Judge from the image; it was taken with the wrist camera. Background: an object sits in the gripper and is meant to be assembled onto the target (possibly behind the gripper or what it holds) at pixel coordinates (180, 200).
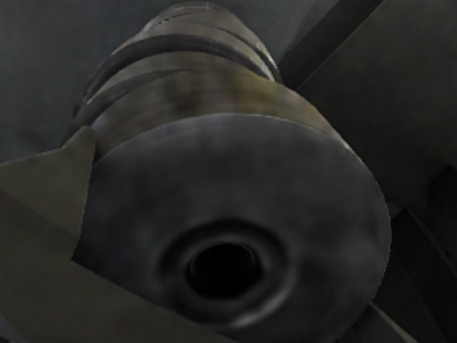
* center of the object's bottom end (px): (209, 204)
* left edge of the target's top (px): (50, 181)
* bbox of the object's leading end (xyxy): [65, 69, 346, 310]
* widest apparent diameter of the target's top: 264 px
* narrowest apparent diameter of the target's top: 233 px
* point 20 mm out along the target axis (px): (176, 226)
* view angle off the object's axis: 31°
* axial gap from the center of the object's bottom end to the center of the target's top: 11.0 mm
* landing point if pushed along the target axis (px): (209, 191)
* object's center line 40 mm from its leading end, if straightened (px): (206, 267)
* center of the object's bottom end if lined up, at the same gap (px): (178, 214)
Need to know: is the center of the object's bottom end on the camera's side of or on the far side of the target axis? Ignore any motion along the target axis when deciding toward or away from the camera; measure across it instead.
camera's side
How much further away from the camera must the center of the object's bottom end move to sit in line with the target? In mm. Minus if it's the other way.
5.0
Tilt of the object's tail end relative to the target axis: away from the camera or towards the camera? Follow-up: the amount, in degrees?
away, 3°
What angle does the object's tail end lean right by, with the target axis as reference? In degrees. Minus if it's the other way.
8
